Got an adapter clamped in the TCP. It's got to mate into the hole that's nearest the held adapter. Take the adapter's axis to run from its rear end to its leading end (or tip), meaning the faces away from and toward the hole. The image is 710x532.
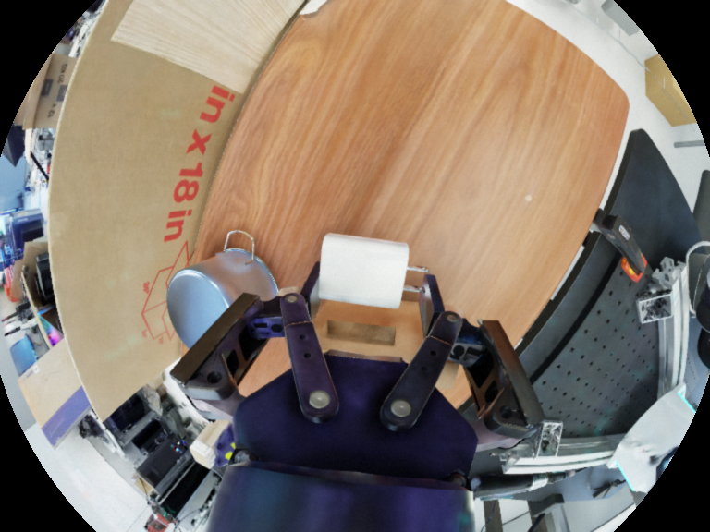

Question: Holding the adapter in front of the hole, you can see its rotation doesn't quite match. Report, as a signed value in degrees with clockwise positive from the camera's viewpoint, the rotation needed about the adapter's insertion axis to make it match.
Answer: +6 degrees
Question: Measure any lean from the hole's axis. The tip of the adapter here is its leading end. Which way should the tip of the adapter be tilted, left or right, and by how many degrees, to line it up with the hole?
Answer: Right, 5 degrees
